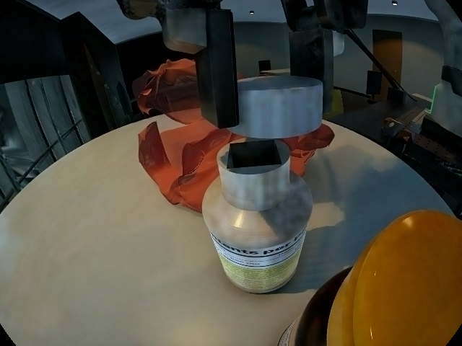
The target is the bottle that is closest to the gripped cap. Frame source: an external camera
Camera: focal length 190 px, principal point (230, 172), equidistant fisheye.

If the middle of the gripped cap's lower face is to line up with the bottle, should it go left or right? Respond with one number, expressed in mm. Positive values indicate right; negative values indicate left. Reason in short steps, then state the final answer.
Lower end at (273, 118), bottle at (253, 152)
Gap along the axis ≈ 12.8 mm
Pushed straight on, it lands at (274, 146)
Its miss has a component of 21.6 px right
Scale that way ≈ 2.33 px/mm
Offset = 21.6 / 2.33 = 9.3 mm
So: -9.3
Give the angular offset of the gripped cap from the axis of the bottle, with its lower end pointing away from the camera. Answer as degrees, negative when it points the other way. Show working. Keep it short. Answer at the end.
Lower end at (273, 118)
10 mm back along its center line: (271, 94)
If it were straight, that would be at (271, 94)
The difference has a component of 0.1 px away from the camera
At about 0.59 px/mm, that's 0.1 / 0.59 = 0.2 mm
Its back end leans asin(0.2 / 10) = 1° that way, so its lower end points towards the camera
So: -1
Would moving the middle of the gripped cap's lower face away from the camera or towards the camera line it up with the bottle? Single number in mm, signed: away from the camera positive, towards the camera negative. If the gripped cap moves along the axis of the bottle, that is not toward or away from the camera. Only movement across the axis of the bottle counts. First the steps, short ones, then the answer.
Lower end at (273, 118), bottle at (253, 152)
Gap along the axis ≈ 12.8 mm
Pushed straight on, it lands at (274, 146)
Its miss has a component of 5.4 px away from the camera
Scale that way ≈ 1.13 px/mm
Offset = 5.4 / 1.13 = 4.8 mm
So: -4.8
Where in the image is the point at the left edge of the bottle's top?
(216, 154)
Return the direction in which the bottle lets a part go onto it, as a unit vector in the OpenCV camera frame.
[0.14, 0.81, 0.58]
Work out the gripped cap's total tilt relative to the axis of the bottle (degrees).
1°
